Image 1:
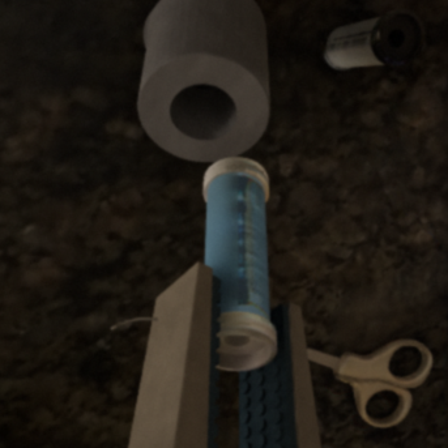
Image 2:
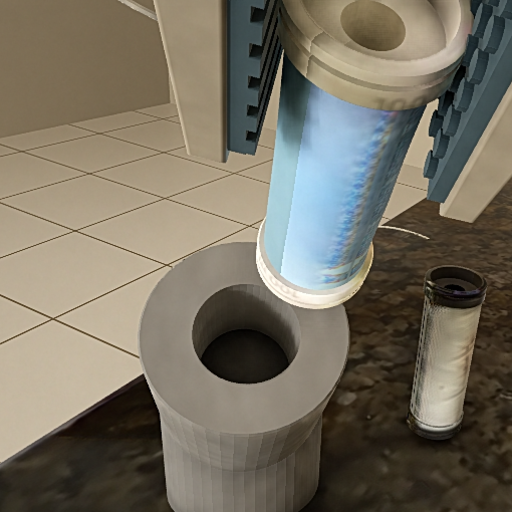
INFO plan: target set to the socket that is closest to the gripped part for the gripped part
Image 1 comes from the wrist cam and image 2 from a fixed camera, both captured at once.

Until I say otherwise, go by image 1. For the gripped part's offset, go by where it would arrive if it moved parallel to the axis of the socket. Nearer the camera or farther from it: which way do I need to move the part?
Nearer the camera.

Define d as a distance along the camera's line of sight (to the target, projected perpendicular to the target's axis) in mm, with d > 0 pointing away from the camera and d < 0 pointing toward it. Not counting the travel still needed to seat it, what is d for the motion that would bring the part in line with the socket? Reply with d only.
-1.2

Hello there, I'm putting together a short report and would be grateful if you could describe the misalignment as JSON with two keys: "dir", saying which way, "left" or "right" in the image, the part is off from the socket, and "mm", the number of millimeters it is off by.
{"dir": "right", "mm": 11.3}

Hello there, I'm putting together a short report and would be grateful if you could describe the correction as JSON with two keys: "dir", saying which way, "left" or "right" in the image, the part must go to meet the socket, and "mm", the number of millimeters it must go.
{"dir": "left", "mm": 11.3}

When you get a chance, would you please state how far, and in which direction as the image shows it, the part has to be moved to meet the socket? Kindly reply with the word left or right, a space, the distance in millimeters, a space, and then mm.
left 11.3 mm
